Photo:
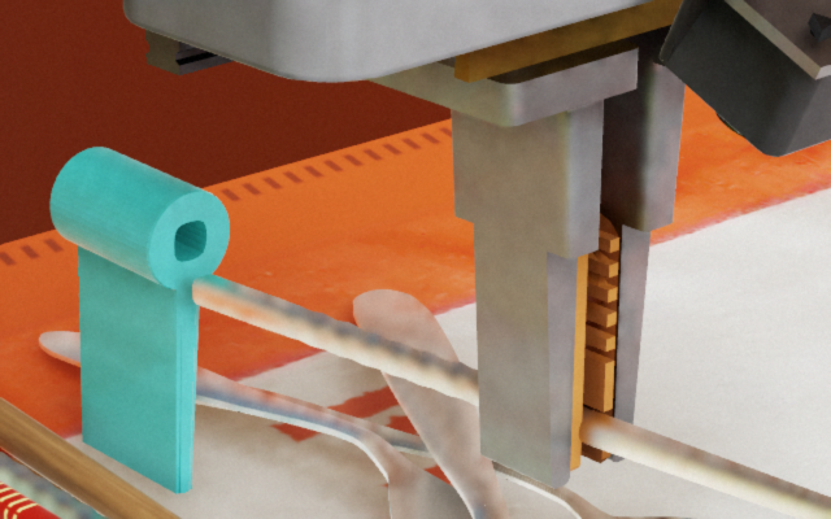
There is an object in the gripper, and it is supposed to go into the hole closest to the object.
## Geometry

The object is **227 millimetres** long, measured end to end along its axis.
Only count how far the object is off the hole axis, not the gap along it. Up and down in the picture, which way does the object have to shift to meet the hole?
Up

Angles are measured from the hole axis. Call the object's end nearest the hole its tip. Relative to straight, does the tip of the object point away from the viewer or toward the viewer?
away

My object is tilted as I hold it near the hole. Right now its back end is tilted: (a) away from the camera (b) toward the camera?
b

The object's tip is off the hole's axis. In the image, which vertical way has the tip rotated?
Down
